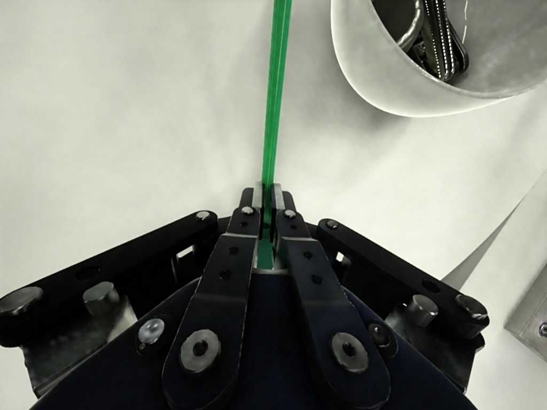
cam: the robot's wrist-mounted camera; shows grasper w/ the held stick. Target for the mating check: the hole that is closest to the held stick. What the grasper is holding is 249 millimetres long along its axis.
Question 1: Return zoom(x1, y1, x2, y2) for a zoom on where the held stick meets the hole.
zoom(220, 160, 320, 260)
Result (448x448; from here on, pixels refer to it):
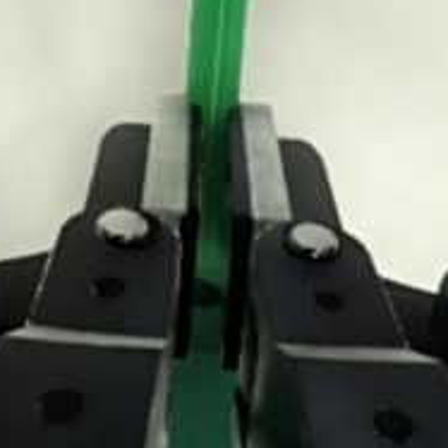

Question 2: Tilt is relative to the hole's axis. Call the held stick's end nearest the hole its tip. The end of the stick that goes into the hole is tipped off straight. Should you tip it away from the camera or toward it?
toward

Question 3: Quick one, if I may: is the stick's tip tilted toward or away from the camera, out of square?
Away

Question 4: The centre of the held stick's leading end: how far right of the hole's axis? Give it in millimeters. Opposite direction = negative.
-0.2

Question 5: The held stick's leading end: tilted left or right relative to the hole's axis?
right

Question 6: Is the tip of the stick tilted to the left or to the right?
The tip is tilted to the right.

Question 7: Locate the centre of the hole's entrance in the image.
(192, 291)

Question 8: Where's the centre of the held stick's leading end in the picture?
(199, 254)

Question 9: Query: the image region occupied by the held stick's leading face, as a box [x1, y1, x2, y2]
[174, 242, 224, 267]

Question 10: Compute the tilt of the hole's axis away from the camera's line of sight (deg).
61°

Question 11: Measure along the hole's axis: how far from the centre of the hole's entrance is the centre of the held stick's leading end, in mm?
6.5 mm

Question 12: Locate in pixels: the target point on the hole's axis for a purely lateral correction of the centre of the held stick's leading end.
(200, 256)

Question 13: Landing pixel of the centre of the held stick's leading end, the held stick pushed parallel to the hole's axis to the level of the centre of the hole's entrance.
(191, 289)
